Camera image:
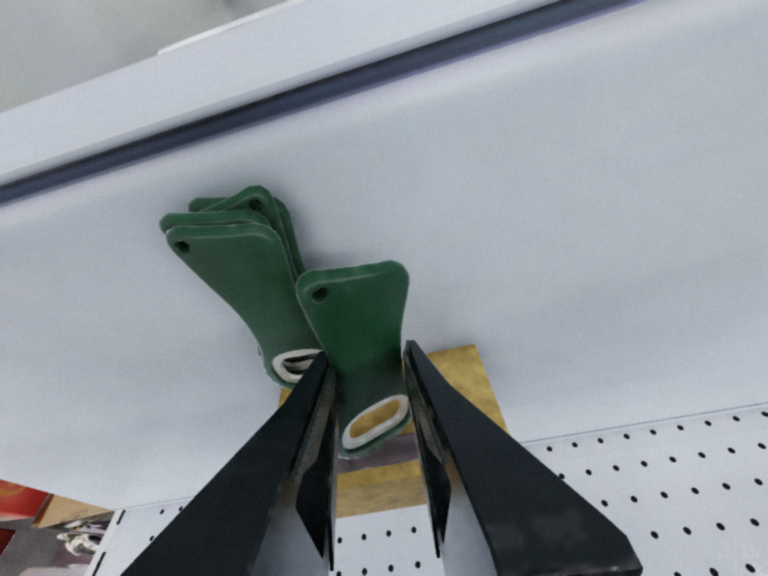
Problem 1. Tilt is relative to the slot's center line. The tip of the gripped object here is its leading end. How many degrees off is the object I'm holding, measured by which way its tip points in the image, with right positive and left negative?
-9°
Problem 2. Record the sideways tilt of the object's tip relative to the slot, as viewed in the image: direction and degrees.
Left, 9°
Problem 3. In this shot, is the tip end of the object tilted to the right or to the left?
It's tilted to the left.
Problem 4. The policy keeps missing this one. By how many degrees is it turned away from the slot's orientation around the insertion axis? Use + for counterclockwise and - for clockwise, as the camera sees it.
26°
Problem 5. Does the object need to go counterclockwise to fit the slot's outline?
No
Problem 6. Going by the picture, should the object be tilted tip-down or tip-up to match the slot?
tip-up
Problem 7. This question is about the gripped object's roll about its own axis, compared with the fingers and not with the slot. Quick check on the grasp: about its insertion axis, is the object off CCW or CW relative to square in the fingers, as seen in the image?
CCW
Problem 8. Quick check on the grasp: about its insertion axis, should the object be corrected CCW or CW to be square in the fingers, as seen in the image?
CW
